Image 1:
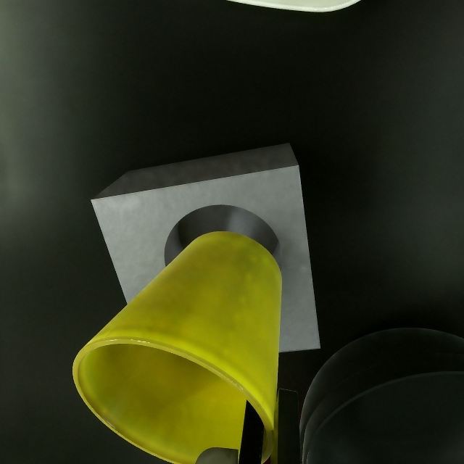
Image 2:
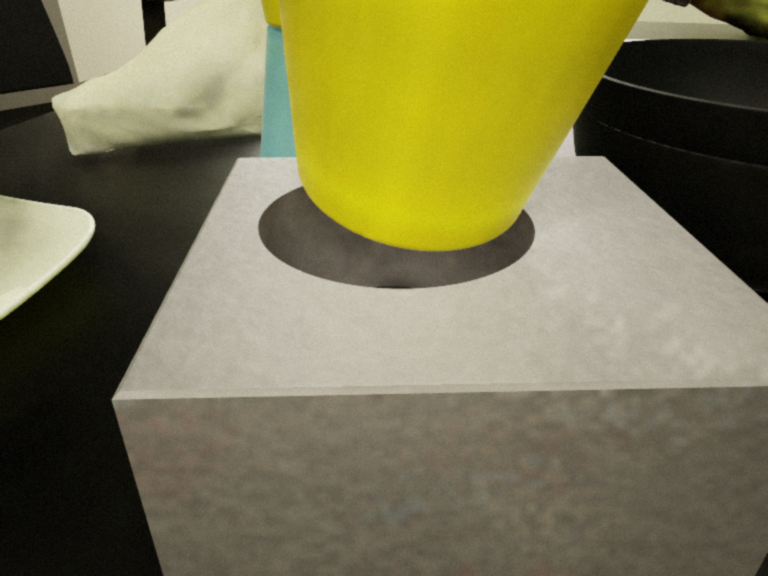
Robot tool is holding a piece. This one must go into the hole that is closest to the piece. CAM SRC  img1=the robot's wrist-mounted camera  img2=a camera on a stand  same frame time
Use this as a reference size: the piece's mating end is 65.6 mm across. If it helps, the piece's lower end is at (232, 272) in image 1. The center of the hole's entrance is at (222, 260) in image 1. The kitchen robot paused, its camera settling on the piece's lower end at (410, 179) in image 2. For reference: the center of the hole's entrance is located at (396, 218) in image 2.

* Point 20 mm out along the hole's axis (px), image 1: (219, 279)
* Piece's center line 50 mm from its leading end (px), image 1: (199, 344)
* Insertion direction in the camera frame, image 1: [0.07, -0.40, 0.91]
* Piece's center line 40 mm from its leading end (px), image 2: (447, 11)
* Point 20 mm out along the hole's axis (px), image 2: (397, 137)
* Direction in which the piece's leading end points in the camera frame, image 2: [-0.15, 0.70, 0.70]
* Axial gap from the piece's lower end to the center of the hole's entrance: 8.1 mm
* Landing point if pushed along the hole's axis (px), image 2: (409, 210)
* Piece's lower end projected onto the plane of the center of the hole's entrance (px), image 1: (233, 265)

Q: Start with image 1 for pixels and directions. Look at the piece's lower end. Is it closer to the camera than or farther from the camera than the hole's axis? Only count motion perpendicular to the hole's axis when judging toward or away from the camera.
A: Farther

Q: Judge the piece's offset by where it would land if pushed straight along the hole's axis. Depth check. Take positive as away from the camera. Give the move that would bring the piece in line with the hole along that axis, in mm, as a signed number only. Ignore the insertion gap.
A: -1.8

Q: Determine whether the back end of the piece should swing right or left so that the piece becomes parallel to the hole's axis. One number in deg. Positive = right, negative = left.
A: 11

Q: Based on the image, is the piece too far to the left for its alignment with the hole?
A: No

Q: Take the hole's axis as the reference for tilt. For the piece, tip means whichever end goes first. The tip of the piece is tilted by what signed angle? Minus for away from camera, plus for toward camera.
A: +12°

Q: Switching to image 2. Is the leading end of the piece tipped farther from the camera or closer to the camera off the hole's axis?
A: Farther

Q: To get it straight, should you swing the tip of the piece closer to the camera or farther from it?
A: closer

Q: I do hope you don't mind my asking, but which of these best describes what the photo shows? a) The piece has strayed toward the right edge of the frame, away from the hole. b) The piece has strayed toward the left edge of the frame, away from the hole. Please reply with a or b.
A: a

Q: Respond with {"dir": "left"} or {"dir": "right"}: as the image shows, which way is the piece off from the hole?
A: {"dir": "right"}
